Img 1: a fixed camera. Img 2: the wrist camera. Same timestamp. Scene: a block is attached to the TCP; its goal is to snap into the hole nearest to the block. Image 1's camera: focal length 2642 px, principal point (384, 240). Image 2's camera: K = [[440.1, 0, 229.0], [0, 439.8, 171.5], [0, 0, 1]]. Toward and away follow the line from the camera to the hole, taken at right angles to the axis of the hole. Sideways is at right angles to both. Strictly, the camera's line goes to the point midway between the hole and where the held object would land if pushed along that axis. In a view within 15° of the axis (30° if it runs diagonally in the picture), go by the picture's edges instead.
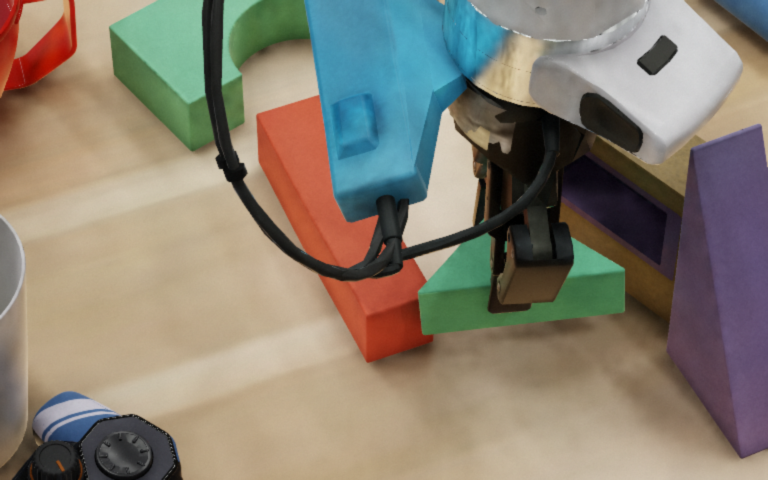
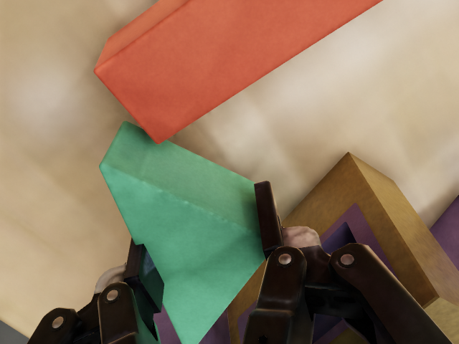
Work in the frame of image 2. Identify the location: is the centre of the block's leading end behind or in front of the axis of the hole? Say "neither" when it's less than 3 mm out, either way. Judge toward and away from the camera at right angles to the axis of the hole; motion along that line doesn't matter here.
behind

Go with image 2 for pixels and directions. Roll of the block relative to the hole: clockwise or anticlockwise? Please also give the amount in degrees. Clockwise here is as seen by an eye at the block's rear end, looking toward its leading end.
0 degrees

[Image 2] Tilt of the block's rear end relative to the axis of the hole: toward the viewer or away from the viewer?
away

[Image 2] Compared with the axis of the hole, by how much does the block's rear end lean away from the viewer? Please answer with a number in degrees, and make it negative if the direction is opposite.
10

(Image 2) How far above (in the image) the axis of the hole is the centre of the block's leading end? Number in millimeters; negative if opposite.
0
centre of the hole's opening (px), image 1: (605, 198)
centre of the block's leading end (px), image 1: (564, 253)
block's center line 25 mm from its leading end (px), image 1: (534, 287)
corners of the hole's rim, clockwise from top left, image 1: (551, 130), (667, 212), (660, 266), (546, 184)
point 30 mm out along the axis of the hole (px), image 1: (565, 230)
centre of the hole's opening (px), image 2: (303, 304)
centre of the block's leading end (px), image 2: (230, 273)
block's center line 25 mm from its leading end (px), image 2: (180, 251)
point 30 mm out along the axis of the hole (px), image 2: (251, 282)
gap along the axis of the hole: 36 mm
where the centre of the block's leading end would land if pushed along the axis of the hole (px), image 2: (291, 299)
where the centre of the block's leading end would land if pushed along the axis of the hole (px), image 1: (613, 214)
